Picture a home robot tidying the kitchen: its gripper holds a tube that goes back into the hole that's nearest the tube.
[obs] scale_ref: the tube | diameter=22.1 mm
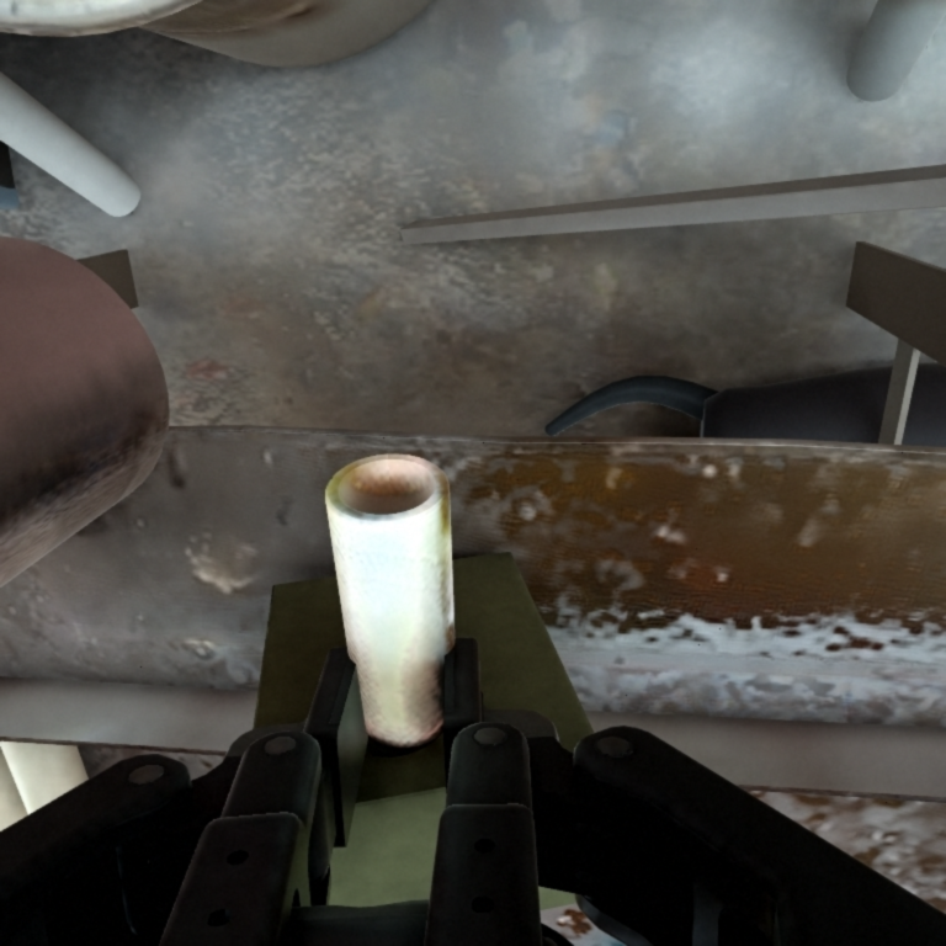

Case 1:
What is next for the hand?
Tilt the tube's back end 11° away from the camera, pivoting on its leading end. Shift the tube 3 mm left. Then guide it straight in.
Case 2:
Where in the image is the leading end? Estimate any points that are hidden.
[407, 706]
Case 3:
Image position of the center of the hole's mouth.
[395, 718]
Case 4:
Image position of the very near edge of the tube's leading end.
[412, 748]
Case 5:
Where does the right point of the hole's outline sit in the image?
[448, 709]
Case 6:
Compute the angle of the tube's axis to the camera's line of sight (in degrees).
40°
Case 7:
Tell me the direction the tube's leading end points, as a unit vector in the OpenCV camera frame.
[0.01, 0.83, 0.55]
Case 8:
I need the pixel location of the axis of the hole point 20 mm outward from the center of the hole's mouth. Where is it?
[386, 643]
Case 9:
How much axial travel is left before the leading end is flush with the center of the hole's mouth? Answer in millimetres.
3 mm
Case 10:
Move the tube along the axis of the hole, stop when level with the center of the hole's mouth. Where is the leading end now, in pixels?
[408, 716]
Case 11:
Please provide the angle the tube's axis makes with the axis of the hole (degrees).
11°
